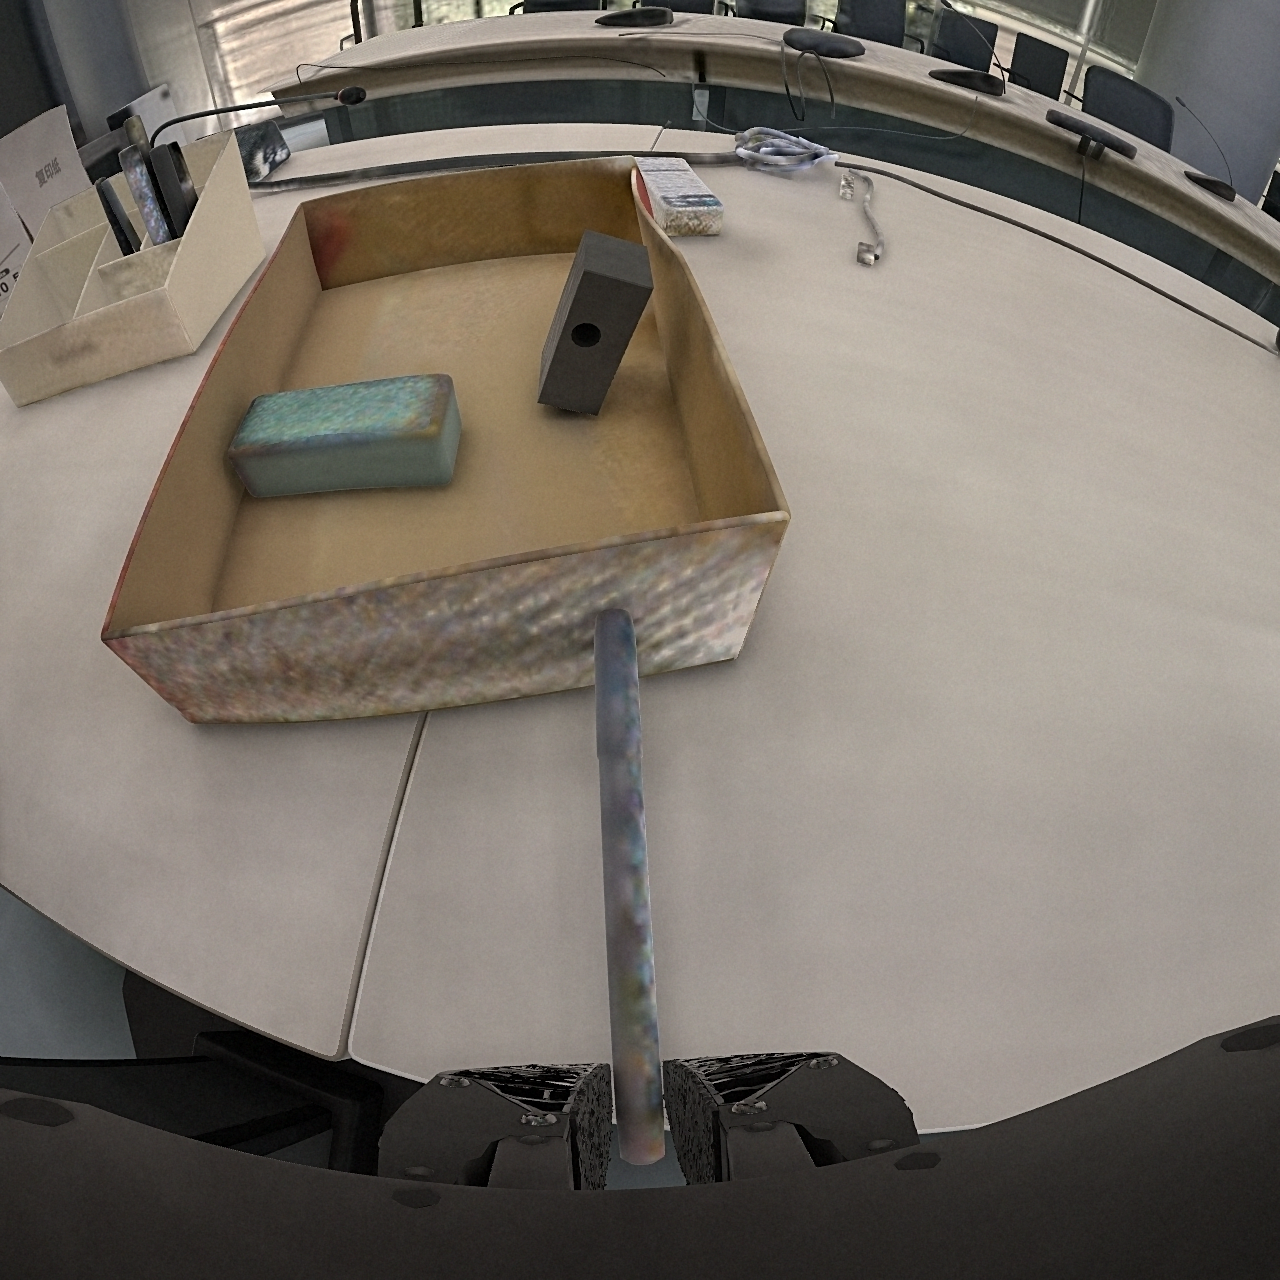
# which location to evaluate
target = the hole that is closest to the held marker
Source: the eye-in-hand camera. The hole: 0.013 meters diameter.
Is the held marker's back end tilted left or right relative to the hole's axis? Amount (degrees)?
0°

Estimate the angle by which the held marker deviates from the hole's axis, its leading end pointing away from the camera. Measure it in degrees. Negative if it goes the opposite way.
0

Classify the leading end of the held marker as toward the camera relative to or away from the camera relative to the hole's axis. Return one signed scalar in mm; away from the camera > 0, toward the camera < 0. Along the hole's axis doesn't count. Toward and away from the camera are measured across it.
+4.2

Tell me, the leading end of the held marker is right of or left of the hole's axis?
right

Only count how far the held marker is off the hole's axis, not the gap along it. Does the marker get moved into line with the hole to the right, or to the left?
left

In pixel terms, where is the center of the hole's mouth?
(586,335)

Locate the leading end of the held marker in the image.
(613,615)

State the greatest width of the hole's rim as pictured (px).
30 px

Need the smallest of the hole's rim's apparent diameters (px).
24 px

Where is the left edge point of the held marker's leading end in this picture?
(595,616)

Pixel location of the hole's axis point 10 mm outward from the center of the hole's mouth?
(585,347)

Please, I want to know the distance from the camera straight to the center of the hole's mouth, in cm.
28.4 cm

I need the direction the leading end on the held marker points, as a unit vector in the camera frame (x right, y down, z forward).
[-0.06, -0.86, 0.51]

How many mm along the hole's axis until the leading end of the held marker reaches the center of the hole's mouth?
140.1 mm

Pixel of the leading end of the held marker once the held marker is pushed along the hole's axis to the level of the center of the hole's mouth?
(604,342)

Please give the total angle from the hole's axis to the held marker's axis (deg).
0°
